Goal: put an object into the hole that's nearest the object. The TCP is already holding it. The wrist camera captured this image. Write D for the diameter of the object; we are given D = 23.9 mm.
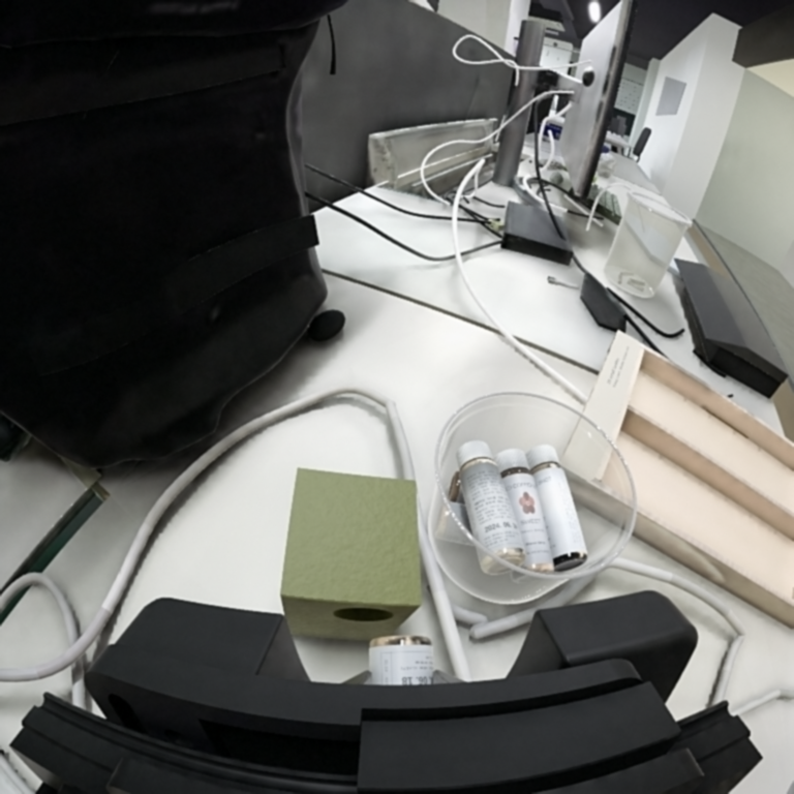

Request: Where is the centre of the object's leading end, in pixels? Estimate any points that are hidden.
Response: (400, 639)

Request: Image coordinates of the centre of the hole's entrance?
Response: (363, 615)

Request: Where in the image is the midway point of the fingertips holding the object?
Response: (399, 679)

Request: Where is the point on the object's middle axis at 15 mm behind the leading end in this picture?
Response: (402, 676)

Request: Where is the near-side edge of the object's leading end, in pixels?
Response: (402, 634)

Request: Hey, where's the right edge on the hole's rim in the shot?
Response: (393, 615)

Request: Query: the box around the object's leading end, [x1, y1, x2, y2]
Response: [370, 634, 431, 642]

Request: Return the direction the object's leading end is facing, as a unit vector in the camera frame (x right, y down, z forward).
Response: [-0.03, -0.74, 0.67]

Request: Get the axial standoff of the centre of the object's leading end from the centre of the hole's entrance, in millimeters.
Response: 11.3 mm

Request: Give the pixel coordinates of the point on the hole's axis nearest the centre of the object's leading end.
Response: (362, 641)

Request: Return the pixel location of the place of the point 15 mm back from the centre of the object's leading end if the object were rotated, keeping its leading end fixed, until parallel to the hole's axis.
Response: (401, 676)

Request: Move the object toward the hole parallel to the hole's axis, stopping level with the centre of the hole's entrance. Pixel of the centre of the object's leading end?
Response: (400, 611)

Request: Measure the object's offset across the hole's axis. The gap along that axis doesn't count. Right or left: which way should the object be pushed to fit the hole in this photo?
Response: It should be pushed to the left.

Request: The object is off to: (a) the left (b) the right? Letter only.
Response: b

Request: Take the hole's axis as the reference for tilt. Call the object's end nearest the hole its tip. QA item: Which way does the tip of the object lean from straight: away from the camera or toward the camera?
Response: The tip leans 2° toward the camera.

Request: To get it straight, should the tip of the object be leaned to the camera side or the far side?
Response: Lean it 2° to the far side.

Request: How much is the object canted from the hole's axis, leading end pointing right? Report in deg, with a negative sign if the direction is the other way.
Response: -1

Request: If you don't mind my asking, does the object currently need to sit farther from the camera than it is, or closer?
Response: farther

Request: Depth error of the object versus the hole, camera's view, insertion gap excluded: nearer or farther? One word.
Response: nearer
